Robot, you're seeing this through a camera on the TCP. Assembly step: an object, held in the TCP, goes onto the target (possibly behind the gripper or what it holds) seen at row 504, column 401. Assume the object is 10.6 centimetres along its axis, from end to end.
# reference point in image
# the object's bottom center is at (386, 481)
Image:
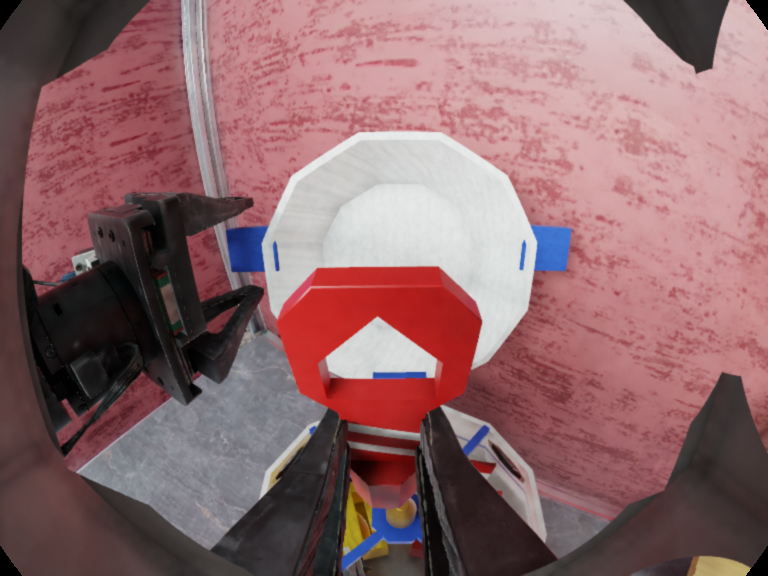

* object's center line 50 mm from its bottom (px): (383, 428)
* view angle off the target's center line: 16 degrees
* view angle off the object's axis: 20 degrees
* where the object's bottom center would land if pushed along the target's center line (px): (387, 502)
